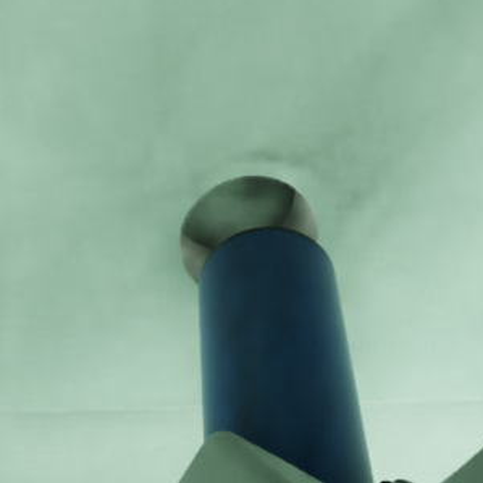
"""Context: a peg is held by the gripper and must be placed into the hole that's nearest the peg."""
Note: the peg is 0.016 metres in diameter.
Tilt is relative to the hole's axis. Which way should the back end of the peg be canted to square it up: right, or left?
It should be canted right.
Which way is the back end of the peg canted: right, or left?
It's canted left.
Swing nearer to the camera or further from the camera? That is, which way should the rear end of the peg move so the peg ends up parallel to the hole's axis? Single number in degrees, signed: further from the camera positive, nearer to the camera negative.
-2
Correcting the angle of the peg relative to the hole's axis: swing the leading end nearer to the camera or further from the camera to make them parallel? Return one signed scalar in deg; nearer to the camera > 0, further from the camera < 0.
-2
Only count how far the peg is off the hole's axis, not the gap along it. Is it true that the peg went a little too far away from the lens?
Yes
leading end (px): x=267, y=283
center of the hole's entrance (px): x=249, y=240
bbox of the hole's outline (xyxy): [180, 176, 316, 299]
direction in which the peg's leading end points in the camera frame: [-0.14, -0.56, 0.82]
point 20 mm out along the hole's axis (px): x=281, y=321
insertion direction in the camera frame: [-0.27, -0.48, 0.83]
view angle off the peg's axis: 33°
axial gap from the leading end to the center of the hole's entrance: 9.9 mm
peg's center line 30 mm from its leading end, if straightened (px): x=323, y=428
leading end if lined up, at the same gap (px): x=264, y=278
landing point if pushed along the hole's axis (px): x=252, y=245
